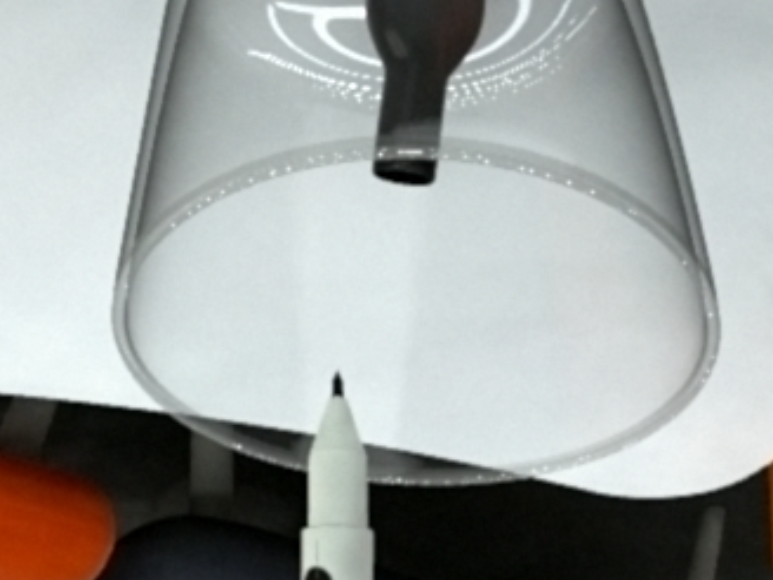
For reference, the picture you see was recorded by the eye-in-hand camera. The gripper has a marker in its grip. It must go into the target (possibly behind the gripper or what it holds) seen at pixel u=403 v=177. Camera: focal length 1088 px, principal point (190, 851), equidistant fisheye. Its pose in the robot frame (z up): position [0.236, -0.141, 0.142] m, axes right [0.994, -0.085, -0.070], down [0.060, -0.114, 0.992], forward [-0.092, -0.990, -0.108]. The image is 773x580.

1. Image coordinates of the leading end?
(337, 368)
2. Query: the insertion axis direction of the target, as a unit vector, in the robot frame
[0.09, 0.47, -0.88]
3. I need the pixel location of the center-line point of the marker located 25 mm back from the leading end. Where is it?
(337, 525)
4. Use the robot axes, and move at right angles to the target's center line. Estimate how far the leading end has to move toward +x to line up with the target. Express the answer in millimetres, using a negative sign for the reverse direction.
6.6
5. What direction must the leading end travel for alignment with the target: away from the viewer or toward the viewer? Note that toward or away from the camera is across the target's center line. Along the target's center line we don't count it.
Away
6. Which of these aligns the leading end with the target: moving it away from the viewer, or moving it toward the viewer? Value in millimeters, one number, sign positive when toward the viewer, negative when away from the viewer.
-6.1
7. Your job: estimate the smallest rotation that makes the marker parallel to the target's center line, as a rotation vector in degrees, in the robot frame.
[13, -7, -2]
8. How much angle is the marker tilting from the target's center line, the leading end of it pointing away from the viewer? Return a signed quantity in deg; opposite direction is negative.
13
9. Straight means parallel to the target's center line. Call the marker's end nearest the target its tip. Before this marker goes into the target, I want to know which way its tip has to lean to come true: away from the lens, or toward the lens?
Toward the lens
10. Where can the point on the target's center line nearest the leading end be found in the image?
(377, 377)
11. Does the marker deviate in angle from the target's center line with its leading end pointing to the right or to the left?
Left
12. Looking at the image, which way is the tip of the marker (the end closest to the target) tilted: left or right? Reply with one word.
left
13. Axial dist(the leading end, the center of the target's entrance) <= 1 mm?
No
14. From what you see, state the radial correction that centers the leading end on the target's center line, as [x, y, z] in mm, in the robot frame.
[6.6, -5.5, -2.2]
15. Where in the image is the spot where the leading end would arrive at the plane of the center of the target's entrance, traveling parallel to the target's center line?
(363, 162)
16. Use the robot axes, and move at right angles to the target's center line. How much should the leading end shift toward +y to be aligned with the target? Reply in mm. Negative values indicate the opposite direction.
-5.5
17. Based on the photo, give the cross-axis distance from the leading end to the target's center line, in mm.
8.8 mm
